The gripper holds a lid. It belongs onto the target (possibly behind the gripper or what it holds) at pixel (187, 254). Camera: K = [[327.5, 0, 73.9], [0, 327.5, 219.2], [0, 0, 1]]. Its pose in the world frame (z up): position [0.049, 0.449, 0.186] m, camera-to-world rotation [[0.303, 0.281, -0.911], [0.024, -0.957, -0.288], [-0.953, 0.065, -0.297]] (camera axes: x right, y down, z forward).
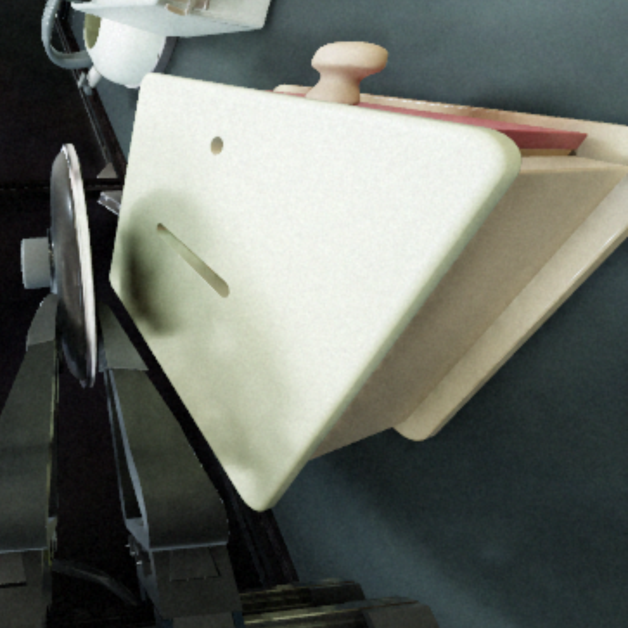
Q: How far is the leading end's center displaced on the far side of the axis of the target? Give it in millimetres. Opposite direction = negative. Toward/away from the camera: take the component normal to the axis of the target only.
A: 32.0
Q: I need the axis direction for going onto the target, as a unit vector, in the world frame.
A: [0.00, 0.00, -1.00]
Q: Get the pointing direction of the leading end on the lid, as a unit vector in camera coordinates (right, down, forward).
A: [0.99, -0.07, 0.08]
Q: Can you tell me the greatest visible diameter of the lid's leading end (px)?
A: 221
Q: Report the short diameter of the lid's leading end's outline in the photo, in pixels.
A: 22
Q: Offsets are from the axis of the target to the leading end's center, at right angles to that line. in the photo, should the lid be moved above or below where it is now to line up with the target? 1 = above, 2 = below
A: 2
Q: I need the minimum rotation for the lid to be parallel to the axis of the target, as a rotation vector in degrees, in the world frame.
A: [-4, 12, 0]
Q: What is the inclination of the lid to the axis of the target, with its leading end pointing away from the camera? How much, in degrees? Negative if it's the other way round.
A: -12
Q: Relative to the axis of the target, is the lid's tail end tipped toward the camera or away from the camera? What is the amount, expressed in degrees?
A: 12° away
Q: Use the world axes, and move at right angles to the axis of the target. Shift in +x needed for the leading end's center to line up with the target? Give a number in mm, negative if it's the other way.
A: 30.1
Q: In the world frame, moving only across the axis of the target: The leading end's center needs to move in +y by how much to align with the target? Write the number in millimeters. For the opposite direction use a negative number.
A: 11.1
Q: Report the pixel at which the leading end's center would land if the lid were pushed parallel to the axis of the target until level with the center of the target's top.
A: (152, 252)
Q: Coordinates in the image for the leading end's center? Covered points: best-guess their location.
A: (80, 260)
